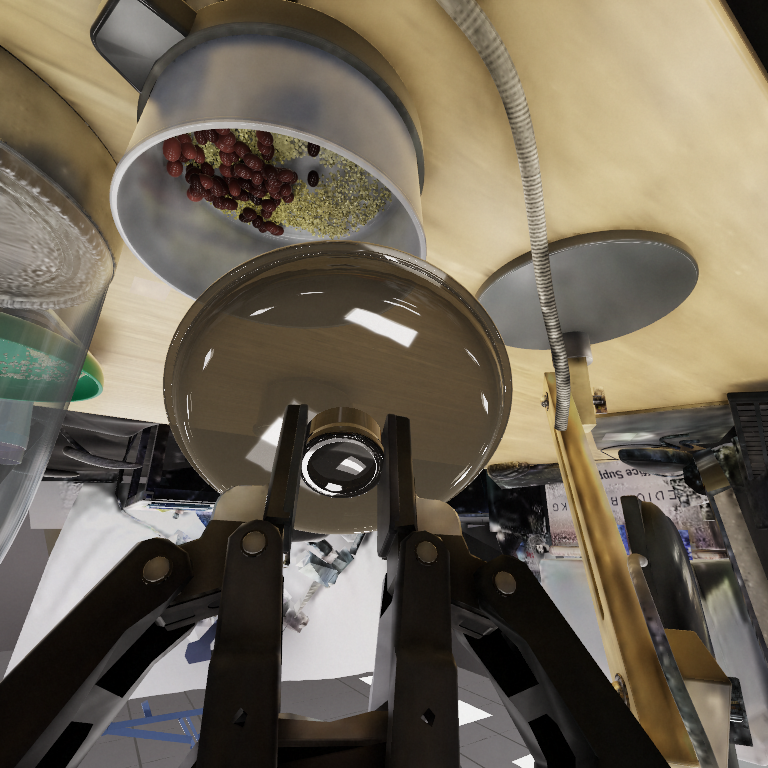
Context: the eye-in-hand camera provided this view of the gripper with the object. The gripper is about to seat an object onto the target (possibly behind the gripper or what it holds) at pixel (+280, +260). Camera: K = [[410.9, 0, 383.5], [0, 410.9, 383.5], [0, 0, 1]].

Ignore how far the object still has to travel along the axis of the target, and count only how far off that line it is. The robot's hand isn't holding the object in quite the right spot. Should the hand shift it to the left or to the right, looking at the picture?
It should shift it to the left.
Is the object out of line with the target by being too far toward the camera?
Yes
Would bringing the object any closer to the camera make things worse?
Yes
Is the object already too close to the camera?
Yes
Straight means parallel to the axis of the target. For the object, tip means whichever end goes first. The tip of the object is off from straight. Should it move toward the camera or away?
toward
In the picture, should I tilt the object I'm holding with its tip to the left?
Yes
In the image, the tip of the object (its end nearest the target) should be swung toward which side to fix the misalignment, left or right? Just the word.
left
